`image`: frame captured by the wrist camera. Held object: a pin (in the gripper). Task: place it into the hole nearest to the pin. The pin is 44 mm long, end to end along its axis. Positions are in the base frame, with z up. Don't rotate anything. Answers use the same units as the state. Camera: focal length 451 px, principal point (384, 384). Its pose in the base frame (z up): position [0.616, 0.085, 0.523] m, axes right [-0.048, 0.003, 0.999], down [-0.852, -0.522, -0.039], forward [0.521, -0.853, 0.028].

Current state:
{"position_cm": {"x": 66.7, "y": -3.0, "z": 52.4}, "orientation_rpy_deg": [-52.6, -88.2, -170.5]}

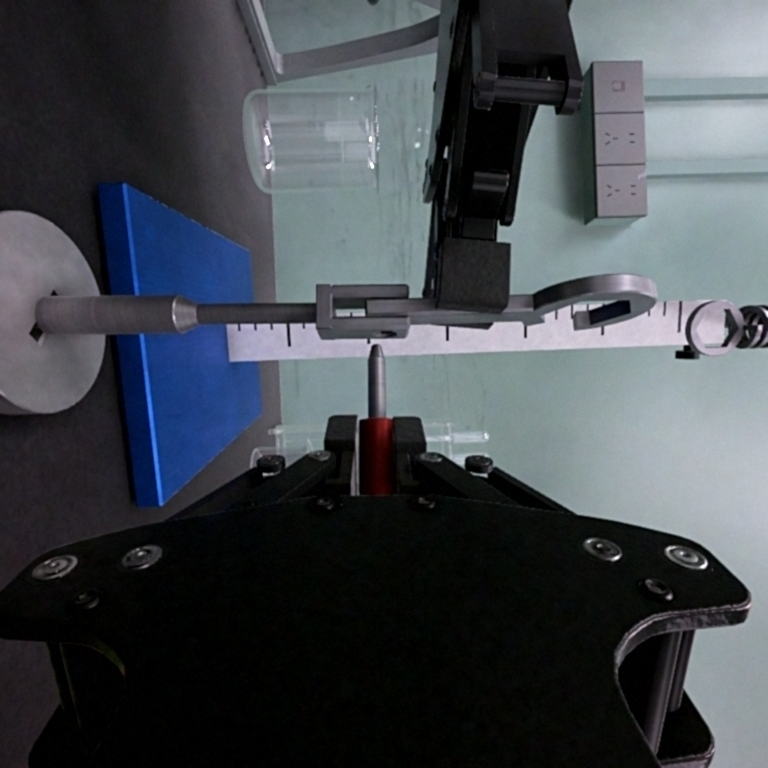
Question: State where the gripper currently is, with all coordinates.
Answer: {"x": 66.7, "y": -3.0, "z": 52.4}
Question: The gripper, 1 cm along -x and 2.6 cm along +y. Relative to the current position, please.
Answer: {"x": -1.0, "y": 2.6, "z": 0.0}
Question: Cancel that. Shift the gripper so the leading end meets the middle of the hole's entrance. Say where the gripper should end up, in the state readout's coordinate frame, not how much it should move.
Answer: {"x": 67.0, "y": -2.9, "z": 52.7}
